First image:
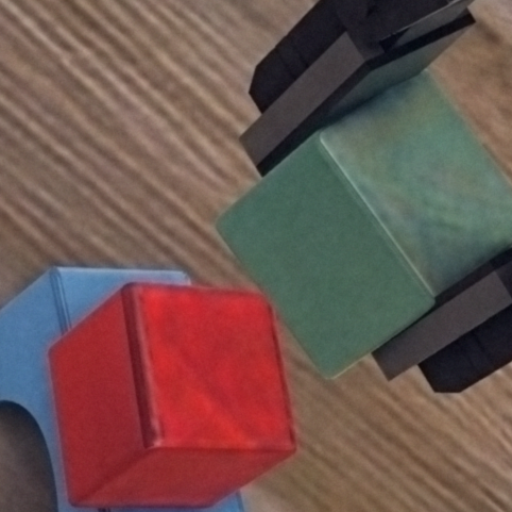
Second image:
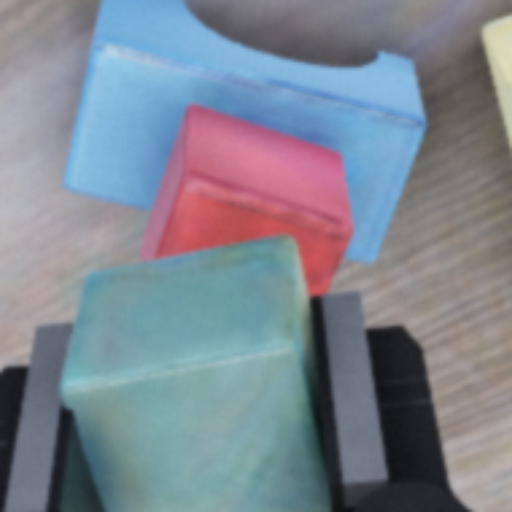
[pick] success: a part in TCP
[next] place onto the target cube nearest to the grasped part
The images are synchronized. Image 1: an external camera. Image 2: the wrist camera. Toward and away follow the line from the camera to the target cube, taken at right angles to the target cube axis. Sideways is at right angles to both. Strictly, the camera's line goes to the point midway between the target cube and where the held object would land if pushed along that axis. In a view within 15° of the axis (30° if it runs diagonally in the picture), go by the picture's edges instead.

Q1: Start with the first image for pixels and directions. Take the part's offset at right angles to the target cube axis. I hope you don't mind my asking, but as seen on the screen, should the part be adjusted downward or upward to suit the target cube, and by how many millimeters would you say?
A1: Downward, 3.4 mm
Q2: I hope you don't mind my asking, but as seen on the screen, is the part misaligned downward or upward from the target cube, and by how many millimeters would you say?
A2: Upward, 3.4 mm
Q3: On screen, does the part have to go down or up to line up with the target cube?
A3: Down
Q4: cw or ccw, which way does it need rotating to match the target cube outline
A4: cw
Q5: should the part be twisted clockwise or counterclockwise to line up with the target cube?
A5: clockwise
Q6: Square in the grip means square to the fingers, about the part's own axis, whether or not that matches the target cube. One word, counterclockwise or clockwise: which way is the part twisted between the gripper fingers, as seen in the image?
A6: counterclockwise
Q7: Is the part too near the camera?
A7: No
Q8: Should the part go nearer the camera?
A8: Yes
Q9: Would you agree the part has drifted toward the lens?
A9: No
